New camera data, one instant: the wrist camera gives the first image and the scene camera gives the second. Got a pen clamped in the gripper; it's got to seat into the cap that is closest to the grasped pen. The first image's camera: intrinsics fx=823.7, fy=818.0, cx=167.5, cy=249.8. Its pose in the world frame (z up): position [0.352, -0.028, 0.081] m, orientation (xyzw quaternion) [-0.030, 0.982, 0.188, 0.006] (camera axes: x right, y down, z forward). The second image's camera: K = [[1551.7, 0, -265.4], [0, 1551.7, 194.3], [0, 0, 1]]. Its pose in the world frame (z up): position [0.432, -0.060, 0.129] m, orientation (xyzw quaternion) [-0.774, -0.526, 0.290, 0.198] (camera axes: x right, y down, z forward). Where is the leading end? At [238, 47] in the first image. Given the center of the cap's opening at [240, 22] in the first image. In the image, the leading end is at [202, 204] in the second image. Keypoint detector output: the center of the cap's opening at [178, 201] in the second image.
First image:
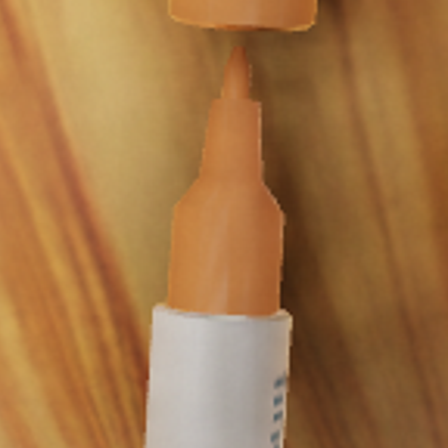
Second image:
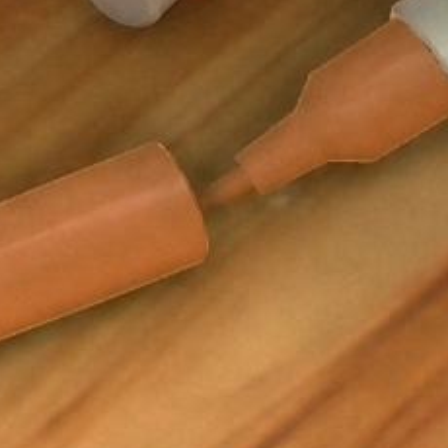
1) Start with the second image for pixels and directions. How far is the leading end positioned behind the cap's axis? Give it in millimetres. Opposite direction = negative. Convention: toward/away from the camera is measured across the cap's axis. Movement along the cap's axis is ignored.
1.9
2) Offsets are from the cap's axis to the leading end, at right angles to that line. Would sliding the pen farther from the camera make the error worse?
Yes
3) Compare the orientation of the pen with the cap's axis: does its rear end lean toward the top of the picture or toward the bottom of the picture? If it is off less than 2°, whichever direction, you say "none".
up
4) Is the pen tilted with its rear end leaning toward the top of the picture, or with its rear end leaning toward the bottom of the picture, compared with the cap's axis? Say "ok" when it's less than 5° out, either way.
up
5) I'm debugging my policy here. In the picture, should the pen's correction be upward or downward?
Upward
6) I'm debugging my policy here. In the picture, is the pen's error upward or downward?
Downward
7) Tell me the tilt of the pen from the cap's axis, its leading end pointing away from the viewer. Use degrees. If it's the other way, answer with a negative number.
16
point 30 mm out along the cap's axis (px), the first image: [214, 326]
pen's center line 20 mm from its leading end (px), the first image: [225, 264]
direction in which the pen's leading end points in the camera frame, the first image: [0.06, -1.00, -0.05]
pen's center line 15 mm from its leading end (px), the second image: [340, 117]
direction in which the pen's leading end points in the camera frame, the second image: [-0.80, 0.55, 0.24]
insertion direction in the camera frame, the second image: [-0.93, 0.37, 0.00]
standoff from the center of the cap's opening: 2.4 mm
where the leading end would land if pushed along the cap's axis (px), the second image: [178, 213]
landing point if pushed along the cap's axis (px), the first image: [241, 20]
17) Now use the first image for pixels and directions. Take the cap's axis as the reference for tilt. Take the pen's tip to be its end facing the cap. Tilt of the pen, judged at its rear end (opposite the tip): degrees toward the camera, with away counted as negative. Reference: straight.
19°
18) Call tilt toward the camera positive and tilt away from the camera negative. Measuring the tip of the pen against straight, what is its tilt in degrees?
-19°
